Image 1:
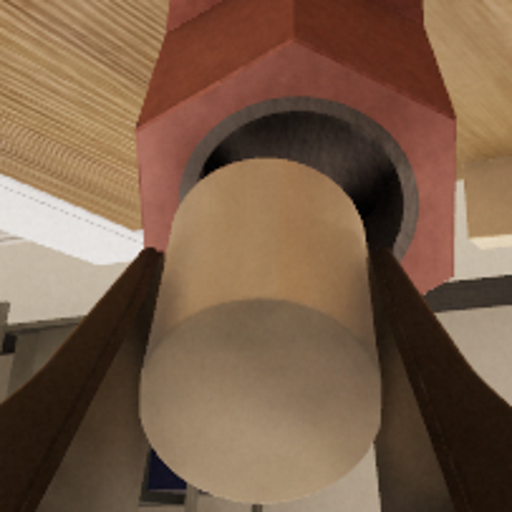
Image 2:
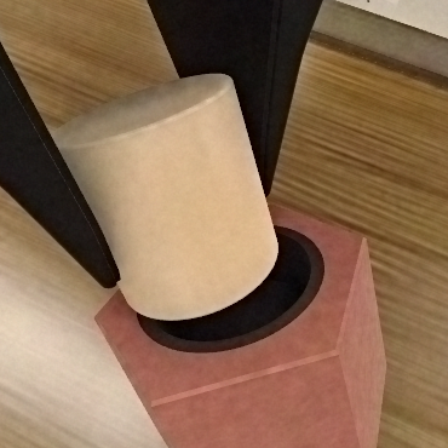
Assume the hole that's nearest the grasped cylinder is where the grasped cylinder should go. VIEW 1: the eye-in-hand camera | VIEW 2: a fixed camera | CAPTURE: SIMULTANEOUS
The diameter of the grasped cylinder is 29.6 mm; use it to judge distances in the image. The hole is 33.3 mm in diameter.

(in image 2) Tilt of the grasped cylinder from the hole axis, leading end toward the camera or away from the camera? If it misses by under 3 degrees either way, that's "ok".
ok

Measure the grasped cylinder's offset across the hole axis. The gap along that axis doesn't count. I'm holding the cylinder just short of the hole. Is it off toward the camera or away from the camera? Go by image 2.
It's off toward the camera.

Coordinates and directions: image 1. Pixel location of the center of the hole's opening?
(299, 207)

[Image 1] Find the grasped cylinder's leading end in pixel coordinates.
(268, 244)

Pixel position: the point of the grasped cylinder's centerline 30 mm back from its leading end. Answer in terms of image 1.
(260, 402)

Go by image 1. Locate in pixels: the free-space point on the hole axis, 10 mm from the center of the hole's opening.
(299, 247)

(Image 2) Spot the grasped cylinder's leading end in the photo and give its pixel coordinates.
(200, 263)

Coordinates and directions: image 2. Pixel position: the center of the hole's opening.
(226, 276)

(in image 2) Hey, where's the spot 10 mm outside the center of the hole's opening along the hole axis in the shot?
(212, 235)

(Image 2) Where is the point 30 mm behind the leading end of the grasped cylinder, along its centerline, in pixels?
(139, 108)

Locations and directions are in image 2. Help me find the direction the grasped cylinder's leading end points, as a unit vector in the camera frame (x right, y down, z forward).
[0.29, 0.85, 0.44]

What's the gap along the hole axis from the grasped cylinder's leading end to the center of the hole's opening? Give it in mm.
7.2 mm

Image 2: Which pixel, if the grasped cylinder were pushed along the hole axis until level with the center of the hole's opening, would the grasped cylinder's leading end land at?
(211, 292)

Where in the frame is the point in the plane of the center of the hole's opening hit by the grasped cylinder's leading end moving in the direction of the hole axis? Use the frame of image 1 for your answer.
(269, 216)
